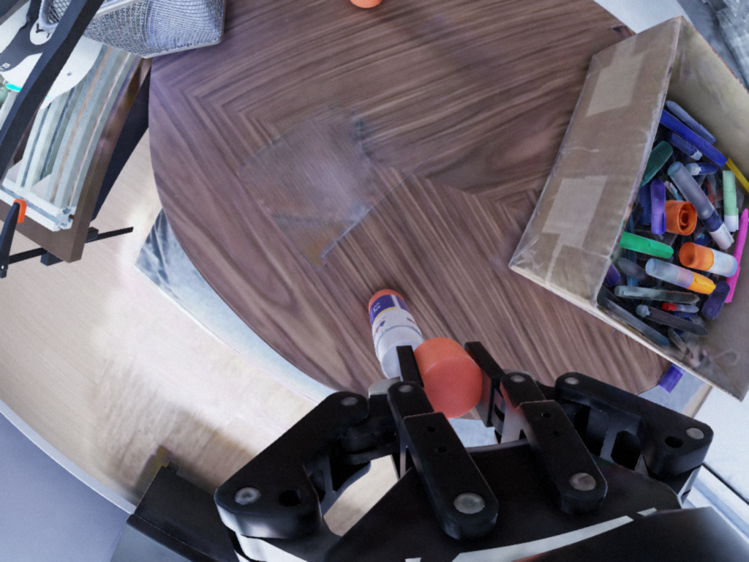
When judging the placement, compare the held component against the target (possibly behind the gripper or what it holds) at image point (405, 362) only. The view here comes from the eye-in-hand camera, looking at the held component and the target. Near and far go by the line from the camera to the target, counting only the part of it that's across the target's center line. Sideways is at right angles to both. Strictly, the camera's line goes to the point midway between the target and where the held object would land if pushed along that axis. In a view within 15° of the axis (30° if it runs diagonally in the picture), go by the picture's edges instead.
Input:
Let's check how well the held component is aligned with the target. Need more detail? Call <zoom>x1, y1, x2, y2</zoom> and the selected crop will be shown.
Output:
<zoom>330, 250, 510, 430</zoom>
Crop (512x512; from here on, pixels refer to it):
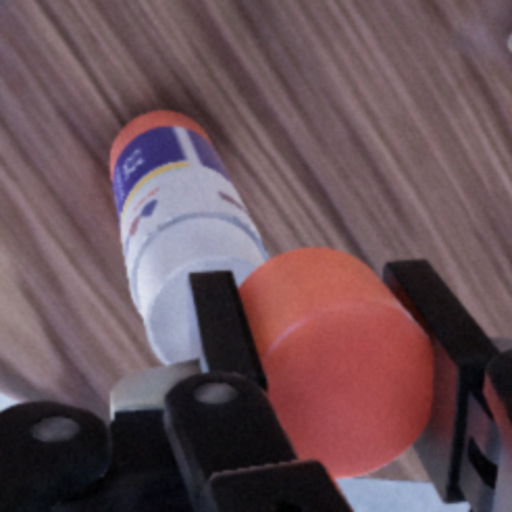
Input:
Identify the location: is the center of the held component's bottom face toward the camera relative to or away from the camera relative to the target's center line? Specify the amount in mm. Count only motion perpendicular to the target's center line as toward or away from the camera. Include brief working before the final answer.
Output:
Leading end at (308, 329), target at (215, 319)
Gap along the axis ≈ 18.5 mm
Pushed straight on, it lands at (285, 284)
Its miss has a component of 5.7 px toward the camera
Scale that way ≈ 5.25 px/mm
Offset = 5.7 / 5.25 = 1.1 mm
=> 1.1 mm toward
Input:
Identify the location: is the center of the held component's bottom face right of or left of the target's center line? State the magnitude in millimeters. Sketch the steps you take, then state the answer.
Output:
Leading end at (308, 329), target at (215, 319)
Gap along the axis ≈ 18.5 mm
Pushed straight on, it lands at (285, 284)
Its miss has a component of 78.6 px right
Scale that way ≈ 5.88 px/mm
Offset = 78.6 / 5.88 = 13.4 mm
=> 13.4 mm right
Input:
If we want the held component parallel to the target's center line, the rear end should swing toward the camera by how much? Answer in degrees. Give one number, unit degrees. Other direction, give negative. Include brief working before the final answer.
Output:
Leading end at (308, 329)
20 mm back along its center line: (338, 379)
If it were straight, that would be at (339, 389)
The difference has a component of 9.3 px toward the camera
At about 6.09 px/mm, that's 9.3 / 6.09 = 1.5 mm
Its rear end leans asin(1.5 / 20) = 4° that way, so its leading end points away from the camera
=> -4
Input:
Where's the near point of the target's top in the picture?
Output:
(189, 261)
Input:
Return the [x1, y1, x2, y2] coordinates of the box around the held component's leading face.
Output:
[222, 246, 391, 407]
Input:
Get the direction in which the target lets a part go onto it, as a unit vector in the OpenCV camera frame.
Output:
[-0.06, -0.21, 0.97]
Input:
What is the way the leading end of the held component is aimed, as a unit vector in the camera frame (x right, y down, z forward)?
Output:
[-0.05, -0.14, 0.99]
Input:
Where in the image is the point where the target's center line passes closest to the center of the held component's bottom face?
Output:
(231, 368)
